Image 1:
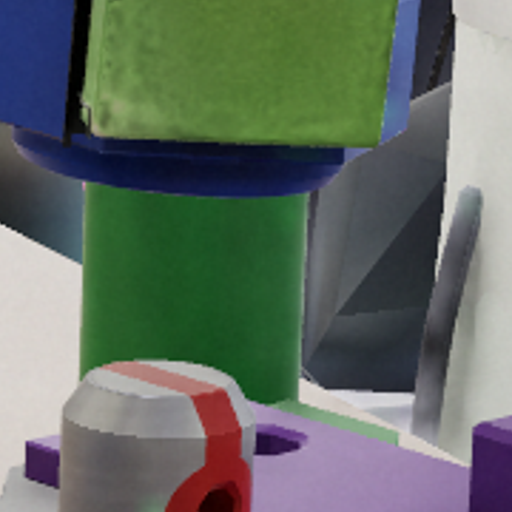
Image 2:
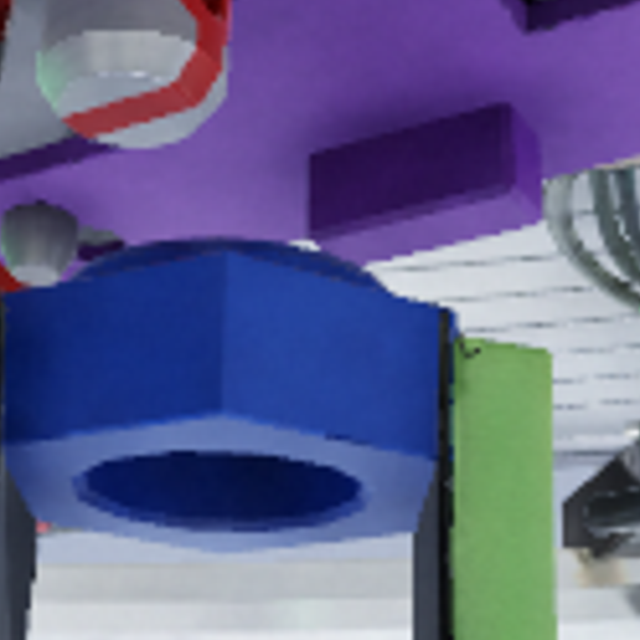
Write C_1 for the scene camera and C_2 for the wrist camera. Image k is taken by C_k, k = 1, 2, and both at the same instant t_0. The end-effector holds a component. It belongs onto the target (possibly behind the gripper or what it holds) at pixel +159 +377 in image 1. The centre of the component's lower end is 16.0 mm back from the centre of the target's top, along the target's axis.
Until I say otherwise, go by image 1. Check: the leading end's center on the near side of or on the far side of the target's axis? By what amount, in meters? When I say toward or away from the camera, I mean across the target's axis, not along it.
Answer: Far side, 0.0092 m

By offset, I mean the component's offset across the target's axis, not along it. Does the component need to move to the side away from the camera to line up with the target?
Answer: No

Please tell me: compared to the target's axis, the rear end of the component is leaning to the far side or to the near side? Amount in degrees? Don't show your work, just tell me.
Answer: Far side, 1°

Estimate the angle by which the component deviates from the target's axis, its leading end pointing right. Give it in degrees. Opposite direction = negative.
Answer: -3

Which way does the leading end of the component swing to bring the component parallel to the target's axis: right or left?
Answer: Right

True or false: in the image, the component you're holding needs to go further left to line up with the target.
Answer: True

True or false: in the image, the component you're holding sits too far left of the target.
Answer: False
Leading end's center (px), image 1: (176, 165)
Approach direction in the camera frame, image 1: [-0.06, 0.97, 0.23]
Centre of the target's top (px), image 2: (129, 112)
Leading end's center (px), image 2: (228, 302)
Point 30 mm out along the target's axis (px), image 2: (103, 451)
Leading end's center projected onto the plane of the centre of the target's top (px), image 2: (235, 131)
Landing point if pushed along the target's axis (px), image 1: (169, 350)

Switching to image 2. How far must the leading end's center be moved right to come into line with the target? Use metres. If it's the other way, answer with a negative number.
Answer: -0.0090

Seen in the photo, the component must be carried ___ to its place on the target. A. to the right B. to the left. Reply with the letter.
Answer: B

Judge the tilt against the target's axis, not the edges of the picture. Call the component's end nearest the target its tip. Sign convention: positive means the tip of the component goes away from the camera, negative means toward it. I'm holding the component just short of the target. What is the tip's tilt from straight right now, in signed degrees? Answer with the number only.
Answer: -3

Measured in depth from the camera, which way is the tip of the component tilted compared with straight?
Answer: Toward the camera
